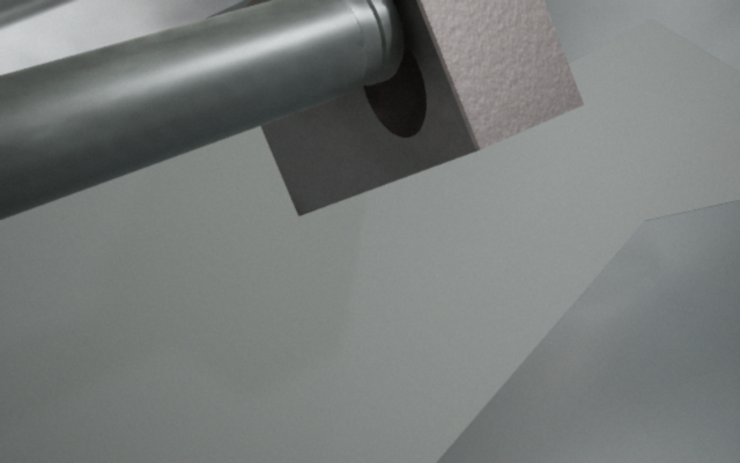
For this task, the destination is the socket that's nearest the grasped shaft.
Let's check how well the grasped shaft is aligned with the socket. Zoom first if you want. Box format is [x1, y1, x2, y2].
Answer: [80, 0, 500, 420]
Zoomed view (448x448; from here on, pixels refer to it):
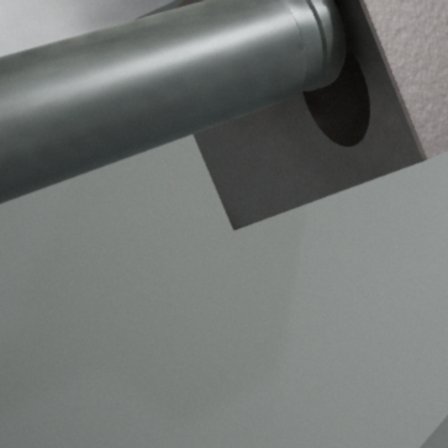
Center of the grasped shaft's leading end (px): (315, 30)
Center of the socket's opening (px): (332, 89)
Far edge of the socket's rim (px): (303, 96)
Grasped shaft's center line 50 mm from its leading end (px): (40, 118)
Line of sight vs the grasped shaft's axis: 57°
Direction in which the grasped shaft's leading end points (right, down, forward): [0.81, -0.38, 0.44]
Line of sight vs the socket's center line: 58°
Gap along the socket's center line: 0.3 mm
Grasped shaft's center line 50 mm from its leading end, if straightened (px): (37, 115)
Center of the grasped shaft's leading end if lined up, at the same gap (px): (331, 89)
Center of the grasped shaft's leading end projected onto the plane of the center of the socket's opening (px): (316, 29)

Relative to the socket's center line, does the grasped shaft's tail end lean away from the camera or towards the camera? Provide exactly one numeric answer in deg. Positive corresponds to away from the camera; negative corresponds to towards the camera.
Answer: -1

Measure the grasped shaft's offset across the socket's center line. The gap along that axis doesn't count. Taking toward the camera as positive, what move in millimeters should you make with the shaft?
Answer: -0.8 mm

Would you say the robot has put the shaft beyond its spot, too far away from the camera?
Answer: No

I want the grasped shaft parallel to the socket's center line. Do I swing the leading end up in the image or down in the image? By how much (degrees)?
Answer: Down, 1°
